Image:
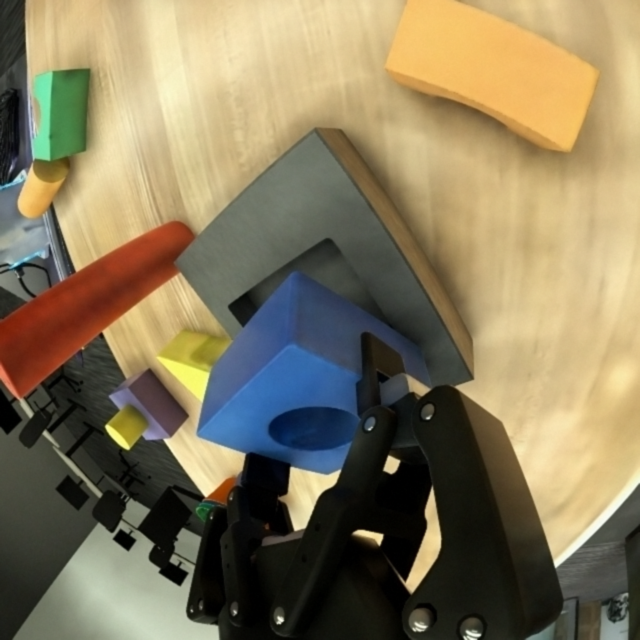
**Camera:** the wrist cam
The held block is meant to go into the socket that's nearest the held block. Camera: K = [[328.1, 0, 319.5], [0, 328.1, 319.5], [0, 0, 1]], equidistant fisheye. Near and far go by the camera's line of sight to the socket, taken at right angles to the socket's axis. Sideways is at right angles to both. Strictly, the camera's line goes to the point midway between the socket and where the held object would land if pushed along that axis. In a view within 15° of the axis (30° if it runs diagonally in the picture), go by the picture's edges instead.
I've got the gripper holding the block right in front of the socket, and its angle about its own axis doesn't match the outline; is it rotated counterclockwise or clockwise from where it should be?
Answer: It's rotated 12° counterclockwise from where it should be.
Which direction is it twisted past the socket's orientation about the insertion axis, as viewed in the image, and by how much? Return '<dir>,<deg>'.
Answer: counterclockwise,12
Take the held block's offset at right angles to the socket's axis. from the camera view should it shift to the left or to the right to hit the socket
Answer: to the left
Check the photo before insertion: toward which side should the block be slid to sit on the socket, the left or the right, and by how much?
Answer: The left, 6.0 mm
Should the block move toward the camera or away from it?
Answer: away
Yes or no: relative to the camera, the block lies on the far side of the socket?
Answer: No
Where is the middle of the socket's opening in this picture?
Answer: (315, 335)
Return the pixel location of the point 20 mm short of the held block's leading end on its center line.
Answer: (314, 396)
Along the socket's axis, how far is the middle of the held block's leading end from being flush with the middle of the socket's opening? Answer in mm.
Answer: 19.9 mm
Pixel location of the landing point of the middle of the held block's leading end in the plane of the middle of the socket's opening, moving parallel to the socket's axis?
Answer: (327, 338)
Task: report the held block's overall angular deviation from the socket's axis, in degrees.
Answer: 24
